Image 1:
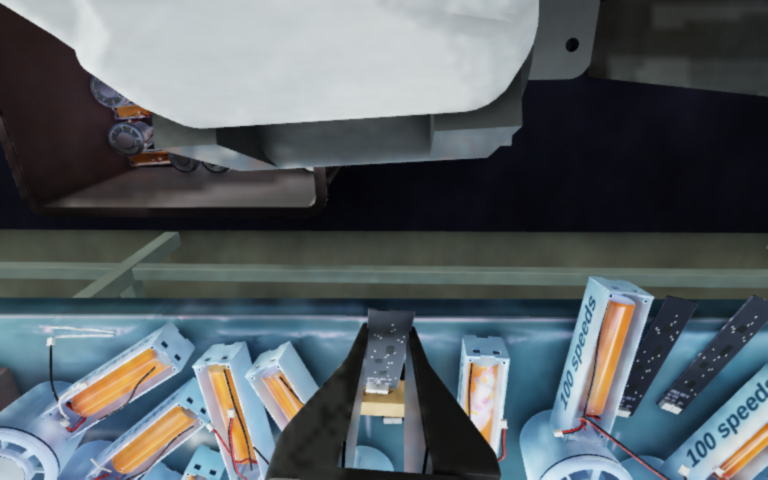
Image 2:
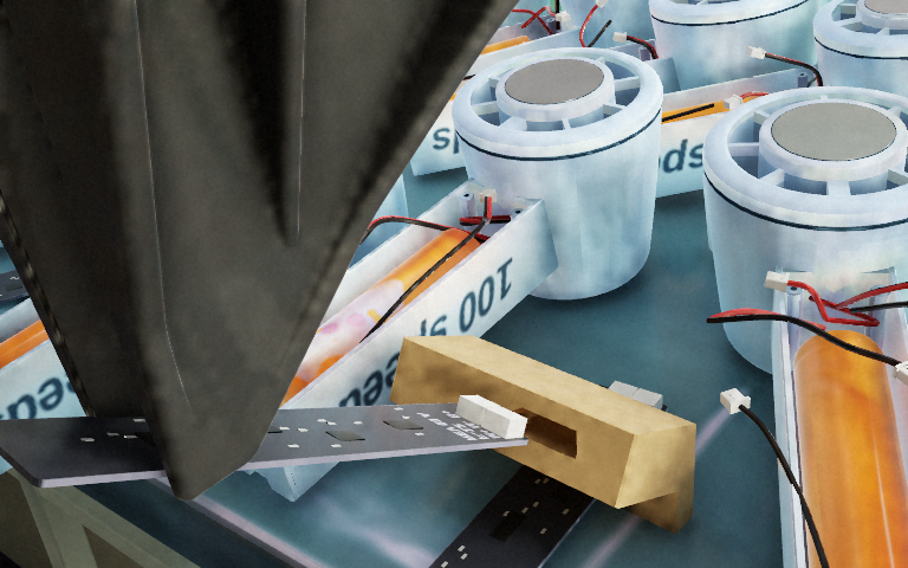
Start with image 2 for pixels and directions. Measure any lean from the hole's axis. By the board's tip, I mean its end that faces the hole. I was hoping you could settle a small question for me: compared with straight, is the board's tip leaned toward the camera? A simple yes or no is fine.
Yes

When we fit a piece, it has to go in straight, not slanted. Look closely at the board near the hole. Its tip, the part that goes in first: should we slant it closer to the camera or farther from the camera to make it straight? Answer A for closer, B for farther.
B

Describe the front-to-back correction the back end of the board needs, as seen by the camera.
Leaning toward the camera

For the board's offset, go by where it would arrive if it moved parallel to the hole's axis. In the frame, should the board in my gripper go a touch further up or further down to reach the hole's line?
down

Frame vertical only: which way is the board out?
Toward the top

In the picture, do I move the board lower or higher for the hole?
Move it lower in the picture.

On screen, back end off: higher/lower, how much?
Higher, 3°

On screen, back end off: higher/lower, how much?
Higher, 3°
